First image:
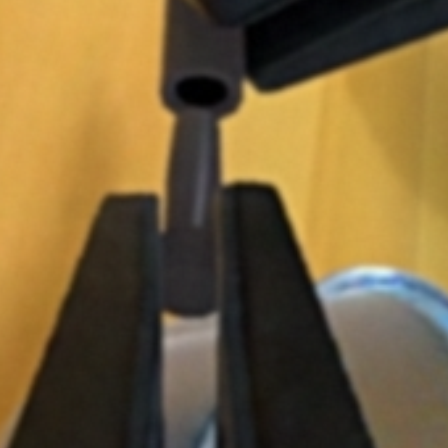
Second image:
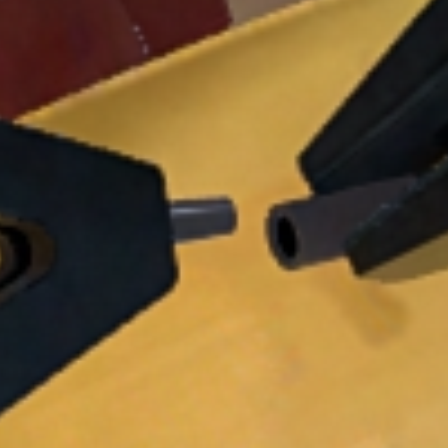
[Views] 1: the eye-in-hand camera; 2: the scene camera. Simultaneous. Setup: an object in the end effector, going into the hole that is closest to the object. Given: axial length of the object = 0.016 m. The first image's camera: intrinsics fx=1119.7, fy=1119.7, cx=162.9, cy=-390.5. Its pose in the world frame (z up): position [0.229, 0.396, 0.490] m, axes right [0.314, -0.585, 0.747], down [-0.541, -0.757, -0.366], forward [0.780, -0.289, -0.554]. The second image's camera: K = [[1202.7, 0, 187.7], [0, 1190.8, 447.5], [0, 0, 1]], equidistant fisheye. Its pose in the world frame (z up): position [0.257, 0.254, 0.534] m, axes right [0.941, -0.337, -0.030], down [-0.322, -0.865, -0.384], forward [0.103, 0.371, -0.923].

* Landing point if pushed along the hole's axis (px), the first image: (199,67)
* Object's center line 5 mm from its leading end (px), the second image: (189,220)
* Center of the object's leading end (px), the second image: (228,215)
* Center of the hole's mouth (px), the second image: (284,238)

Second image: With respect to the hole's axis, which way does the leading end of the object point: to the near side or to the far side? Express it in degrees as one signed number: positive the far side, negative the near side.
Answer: 0
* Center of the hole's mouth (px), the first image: (201,95)
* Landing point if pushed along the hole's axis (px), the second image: (276,204)
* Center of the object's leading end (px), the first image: (196,126)
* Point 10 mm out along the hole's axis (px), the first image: (197,189)
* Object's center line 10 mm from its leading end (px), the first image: (191,224)
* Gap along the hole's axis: 6.5 mm

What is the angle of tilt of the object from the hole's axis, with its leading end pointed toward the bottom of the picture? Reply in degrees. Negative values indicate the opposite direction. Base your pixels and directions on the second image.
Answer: 5

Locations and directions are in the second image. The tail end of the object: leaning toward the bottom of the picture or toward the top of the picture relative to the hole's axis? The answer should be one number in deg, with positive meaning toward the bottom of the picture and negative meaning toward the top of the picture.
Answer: -5
